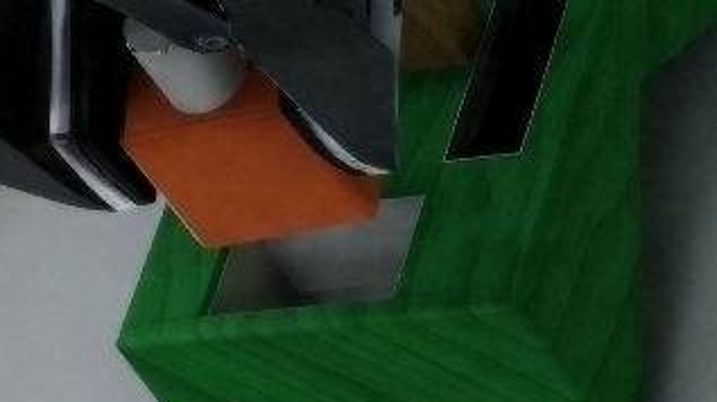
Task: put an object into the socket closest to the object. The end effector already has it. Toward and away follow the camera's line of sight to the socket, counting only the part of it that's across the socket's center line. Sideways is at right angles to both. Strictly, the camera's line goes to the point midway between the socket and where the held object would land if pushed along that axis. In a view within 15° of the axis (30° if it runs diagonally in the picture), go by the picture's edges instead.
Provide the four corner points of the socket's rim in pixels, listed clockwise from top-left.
(238, 209), (424, 188), (390, 295), (201, 314)
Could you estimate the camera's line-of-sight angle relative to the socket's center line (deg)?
50°
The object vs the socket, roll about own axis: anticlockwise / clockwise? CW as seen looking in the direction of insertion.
Anticlockwise
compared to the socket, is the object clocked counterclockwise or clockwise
counterclockwise
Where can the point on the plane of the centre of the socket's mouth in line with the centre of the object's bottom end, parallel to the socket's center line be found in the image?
(355, 275)
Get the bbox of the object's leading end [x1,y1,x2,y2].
[205, 134, 392, 256]
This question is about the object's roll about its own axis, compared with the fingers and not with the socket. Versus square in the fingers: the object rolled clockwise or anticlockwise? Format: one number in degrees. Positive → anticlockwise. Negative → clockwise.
3
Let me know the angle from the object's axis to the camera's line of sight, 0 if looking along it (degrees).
45°
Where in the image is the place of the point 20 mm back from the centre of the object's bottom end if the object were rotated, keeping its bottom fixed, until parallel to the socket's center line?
(220, 86)
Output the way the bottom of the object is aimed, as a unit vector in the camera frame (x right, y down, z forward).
[0.40, 0.53, 0.75]
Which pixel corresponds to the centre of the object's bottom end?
(298, 195)
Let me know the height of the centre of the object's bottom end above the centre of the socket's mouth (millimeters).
15.2 mm
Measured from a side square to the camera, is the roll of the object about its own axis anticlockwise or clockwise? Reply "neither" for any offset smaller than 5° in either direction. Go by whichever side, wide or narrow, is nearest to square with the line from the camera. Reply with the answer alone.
Clockwise
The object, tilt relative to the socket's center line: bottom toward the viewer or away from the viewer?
Away
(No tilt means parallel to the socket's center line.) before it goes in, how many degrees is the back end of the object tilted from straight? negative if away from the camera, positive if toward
+6°
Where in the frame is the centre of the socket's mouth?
(312, 251)
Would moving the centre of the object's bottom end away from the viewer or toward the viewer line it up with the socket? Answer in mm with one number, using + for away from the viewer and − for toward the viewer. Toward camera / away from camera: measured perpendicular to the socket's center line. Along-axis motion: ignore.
8.3
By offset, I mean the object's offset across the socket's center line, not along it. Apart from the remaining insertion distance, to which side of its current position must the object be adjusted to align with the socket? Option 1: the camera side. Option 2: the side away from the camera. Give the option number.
2
